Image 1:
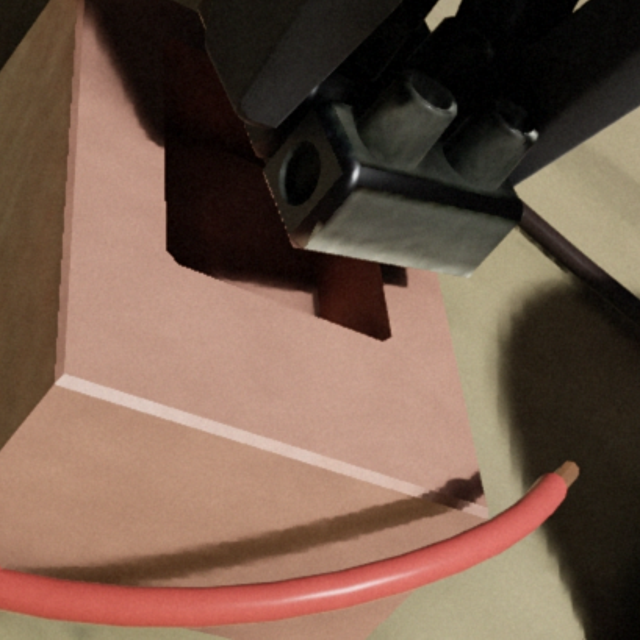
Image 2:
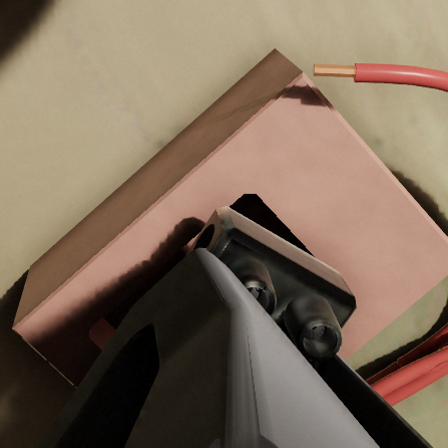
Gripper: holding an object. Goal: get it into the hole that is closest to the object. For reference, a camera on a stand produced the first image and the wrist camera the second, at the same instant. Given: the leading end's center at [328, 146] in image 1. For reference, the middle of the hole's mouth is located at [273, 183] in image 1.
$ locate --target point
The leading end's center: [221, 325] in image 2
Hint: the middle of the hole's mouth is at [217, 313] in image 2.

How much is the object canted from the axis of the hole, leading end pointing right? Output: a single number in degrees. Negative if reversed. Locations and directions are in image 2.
-1
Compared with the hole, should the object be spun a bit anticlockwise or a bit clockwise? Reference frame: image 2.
clockwise
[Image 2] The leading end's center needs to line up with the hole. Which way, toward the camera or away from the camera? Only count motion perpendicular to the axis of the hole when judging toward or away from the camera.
Away
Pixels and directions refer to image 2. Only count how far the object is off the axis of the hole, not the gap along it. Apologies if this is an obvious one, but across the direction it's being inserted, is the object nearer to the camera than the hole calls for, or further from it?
nearer
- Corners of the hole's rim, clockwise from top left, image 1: [162, 33], [355, 124], [393, 346], [166, 260]
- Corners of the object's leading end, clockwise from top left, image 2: [219, 199], [342, 271], [223, 442], [100, 378]
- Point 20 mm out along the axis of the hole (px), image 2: [234, 388]
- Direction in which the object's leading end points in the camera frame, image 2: [-0.08, -0.22, 0.97]
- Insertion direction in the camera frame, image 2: [-0.07, -0.21, 0.97]
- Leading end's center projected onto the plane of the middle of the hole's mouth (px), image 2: [216, 302]
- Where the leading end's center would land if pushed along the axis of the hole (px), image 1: [287, 195]
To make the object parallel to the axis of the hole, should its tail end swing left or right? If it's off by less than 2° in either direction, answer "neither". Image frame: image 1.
neither
